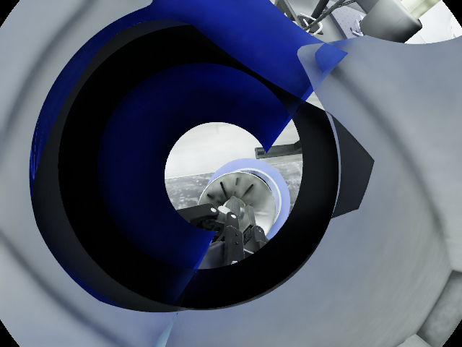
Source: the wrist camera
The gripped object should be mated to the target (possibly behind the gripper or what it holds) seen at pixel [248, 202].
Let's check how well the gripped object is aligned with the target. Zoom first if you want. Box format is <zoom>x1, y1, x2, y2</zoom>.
<zoom>130, 140, 310, 320</zoom>
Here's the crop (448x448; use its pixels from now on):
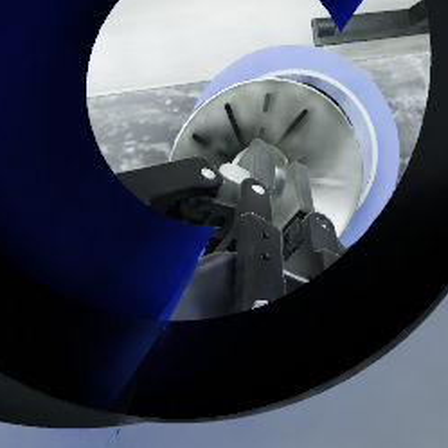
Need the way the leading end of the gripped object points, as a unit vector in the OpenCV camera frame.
[-0.24, 0.03, 0.97]
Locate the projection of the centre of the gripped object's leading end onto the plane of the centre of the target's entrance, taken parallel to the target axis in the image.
[257, 172]
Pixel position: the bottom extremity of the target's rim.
[295, 235]
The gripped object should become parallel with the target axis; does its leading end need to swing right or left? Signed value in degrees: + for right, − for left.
9
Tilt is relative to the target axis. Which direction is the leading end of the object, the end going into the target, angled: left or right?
left
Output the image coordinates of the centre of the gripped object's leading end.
[260, 174]
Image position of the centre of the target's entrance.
[296, 155]
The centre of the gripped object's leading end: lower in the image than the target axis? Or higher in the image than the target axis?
Lower
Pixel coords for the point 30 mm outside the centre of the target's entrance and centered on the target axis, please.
[309, 158]
